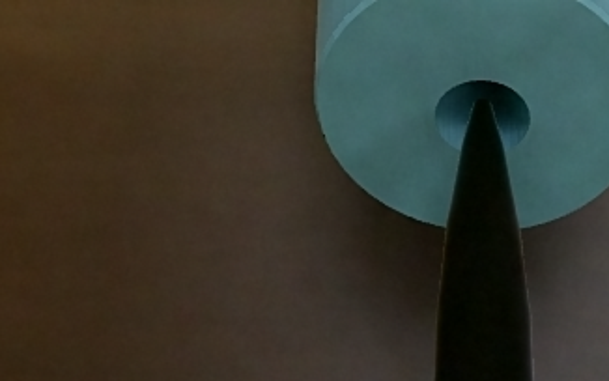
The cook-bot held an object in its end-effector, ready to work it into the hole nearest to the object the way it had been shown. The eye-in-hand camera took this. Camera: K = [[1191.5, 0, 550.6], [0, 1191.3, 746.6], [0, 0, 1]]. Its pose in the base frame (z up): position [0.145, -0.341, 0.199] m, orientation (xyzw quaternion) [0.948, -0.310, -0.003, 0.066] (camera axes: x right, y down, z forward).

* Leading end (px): [482, 100]
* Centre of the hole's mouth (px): [482, 119]
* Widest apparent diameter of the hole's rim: 96 px
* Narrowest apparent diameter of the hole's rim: 75 px
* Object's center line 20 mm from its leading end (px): [483, 273]
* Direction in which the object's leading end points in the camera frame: [-0.02, -0.98, 0.19]
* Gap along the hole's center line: 1.8 mm
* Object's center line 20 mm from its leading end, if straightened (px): [483, 261]
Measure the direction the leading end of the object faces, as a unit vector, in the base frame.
[0.56, 0.77, -0.31]
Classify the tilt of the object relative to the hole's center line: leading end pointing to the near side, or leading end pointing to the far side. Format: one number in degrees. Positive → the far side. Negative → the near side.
-5
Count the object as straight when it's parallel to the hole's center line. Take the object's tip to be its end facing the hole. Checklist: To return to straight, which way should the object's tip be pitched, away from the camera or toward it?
The tip should be pitched 5° away from the camera.
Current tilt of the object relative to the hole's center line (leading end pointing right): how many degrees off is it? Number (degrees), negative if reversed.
0
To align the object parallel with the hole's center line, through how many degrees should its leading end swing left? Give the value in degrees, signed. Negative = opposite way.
0
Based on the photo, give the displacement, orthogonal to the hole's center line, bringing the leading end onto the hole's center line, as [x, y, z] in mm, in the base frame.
[-1.1, -1.4, -4.1]
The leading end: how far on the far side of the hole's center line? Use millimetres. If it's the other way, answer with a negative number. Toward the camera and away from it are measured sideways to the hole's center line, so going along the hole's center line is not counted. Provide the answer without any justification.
-4.4
